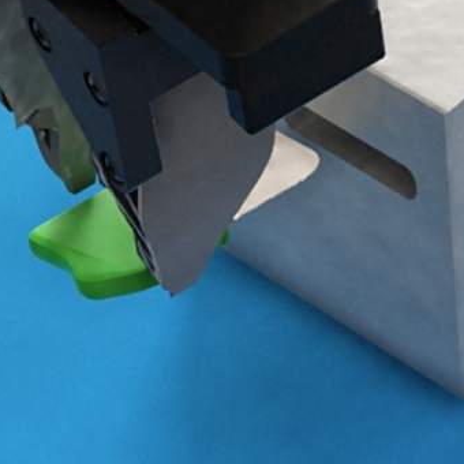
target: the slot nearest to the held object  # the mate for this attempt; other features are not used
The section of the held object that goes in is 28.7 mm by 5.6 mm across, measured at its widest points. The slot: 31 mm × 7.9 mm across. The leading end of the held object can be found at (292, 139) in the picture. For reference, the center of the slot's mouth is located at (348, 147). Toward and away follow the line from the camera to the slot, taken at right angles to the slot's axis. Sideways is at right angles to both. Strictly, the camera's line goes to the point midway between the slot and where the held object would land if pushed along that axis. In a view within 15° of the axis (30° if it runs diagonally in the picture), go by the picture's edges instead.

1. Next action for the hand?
Tilt the held object's tail end 8° down in the image and 6° closer to the camera, pivoting on its leading end. Roll it 17° clockwise, as seen from its tail end. Shift the held object 7.2 mm down in the image and 9.2 mm closer to the camera. Then slide it straight in.

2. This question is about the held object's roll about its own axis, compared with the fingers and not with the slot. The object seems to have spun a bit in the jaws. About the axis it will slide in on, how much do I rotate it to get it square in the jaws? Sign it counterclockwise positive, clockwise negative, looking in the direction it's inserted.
-16°

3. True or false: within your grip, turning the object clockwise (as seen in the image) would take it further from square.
False

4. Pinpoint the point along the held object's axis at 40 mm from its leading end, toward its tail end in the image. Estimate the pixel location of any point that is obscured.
(103, 252)

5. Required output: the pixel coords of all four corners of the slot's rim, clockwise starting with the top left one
(279, 91), (415, 172), (417, 204), (283, 124)

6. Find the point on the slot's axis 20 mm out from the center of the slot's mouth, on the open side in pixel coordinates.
(268, 214)

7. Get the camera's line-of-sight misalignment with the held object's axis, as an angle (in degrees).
67°

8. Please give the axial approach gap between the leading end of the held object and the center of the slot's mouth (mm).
2.3 mm

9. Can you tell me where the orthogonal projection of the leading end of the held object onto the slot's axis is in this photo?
(339, 155)

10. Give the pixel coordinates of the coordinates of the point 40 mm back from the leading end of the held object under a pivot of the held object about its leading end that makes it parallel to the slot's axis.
(129, 273)

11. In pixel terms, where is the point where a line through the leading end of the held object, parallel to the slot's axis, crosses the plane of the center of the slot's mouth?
(301, 132)
